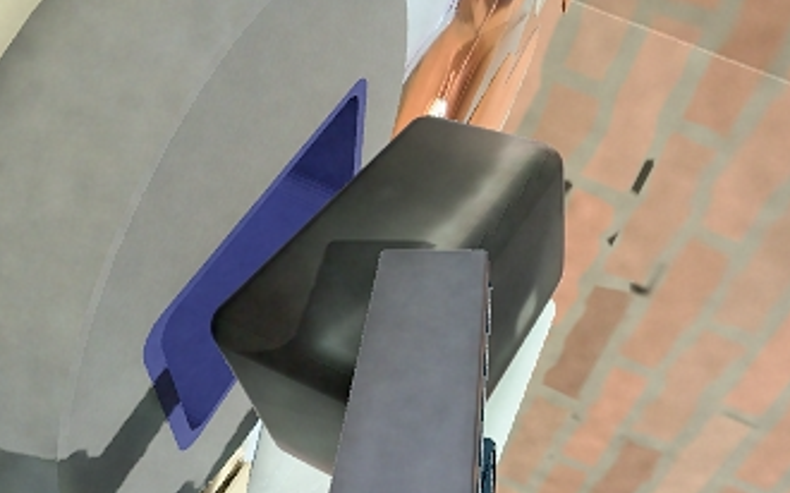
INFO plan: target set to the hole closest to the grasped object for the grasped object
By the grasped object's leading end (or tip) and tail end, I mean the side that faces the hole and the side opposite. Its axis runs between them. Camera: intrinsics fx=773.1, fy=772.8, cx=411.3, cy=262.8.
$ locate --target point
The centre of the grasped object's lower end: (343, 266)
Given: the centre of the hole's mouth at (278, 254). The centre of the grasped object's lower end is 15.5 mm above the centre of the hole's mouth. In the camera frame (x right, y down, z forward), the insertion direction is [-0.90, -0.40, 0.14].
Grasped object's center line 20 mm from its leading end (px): (415, 293)
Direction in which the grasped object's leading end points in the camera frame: [-0.85, -0.30, 0.44]
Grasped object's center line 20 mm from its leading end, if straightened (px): (420, 301)
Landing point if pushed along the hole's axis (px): (284, 240)
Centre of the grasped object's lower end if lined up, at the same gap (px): (336, 280)
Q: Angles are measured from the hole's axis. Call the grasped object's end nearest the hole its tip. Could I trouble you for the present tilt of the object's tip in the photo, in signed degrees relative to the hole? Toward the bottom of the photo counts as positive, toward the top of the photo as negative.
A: +3.0°
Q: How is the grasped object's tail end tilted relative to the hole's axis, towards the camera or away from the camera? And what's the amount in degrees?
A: 18.0° towards
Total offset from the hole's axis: 4 mm
